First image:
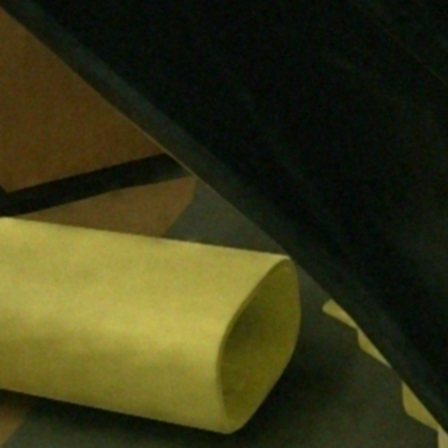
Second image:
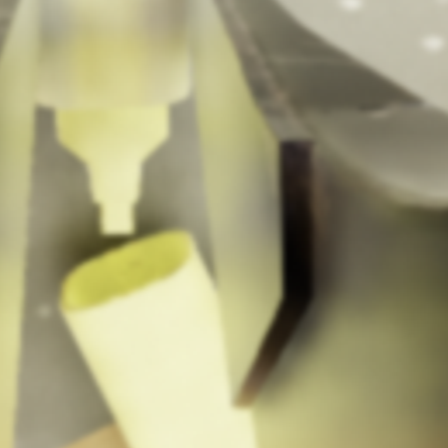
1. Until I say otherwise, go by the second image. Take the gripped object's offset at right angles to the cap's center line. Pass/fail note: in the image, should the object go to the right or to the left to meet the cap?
To the left
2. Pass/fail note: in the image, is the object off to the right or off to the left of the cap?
Off to the right
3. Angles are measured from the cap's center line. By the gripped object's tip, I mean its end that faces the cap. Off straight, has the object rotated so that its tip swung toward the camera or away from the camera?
Away from the camera
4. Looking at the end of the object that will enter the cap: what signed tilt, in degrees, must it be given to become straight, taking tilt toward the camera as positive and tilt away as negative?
5°
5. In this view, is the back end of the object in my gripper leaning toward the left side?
No
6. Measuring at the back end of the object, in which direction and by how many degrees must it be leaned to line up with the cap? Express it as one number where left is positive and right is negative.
+21°
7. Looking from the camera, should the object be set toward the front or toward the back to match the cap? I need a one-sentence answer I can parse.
It should be set toward the back.
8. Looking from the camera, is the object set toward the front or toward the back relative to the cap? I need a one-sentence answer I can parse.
It is set toward the front.
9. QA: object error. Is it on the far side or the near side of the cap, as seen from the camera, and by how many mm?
Near side, 11 mm
